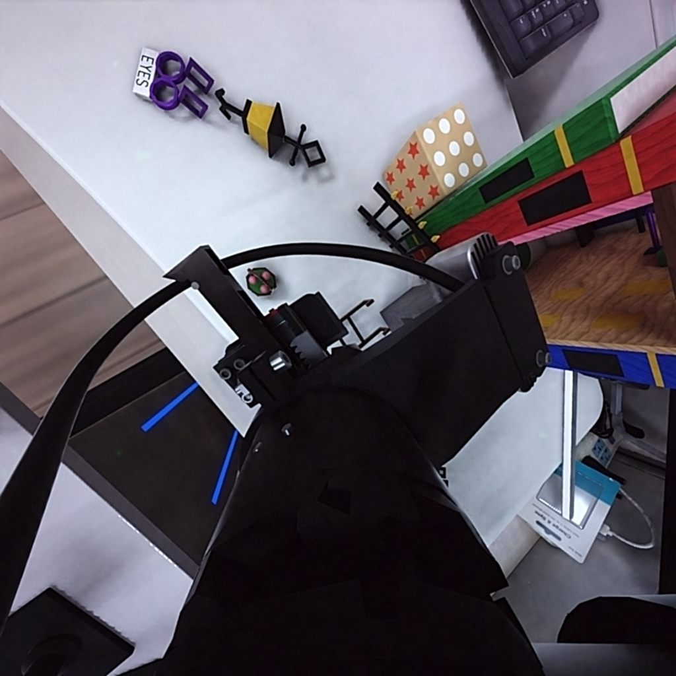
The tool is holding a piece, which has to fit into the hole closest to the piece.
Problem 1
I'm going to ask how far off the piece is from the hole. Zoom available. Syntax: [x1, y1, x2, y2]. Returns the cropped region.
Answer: [290, 200, 480, 390]
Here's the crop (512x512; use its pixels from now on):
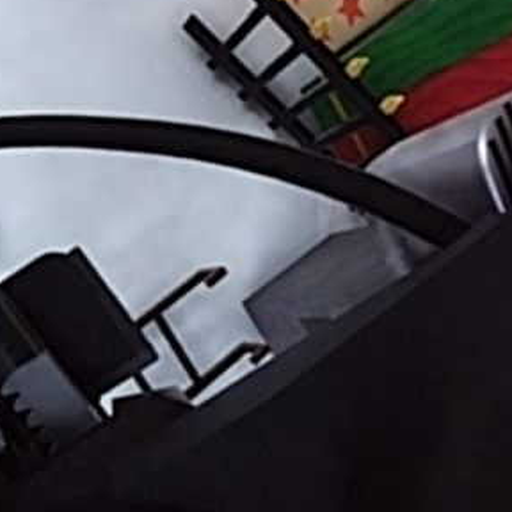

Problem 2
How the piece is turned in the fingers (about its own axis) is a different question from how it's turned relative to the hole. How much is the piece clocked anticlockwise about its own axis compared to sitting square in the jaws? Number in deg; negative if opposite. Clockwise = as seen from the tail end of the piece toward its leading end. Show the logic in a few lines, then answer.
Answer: Across its leading end, its midline runs from [212, 266] to [258, 349]
Square in the fingers, that would run from [209, 267] to [261, 349]
So it's rolled about 5° clockwise
Final answer: -5

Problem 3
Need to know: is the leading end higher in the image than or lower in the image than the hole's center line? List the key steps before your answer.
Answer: Leading end at [236, 309], hole at [337, 360]
Gap along the axis ≈ 19.6 mm
Pushed straight in, it lands at [278, 276]
Its miss has a component of 102.4 px toward the top of the picture
Scale that way ≈ 2.9 px/mm
Offset = 102.4 / 2.9 = 35.3 mm
Final answer: Higher

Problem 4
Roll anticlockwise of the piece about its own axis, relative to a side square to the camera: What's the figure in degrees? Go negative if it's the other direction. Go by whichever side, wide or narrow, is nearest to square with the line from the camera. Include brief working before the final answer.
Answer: Across its leading end, its midline runs from [212, 266] to [258, 349]
Square to the camera, that would run from [203, 270] to [268, 347]
So it's rolled about 21° clockwise
Final answer: -21

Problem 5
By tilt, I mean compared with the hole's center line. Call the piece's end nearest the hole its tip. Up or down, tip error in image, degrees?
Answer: Up 2°

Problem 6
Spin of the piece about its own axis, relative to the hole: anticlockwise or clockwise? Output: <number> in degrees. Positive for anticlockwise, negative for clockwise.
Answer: -5
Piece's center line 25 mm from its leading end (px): [182, 353]
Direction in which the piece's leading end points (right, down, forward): [0.75, -0.61, 0.26]
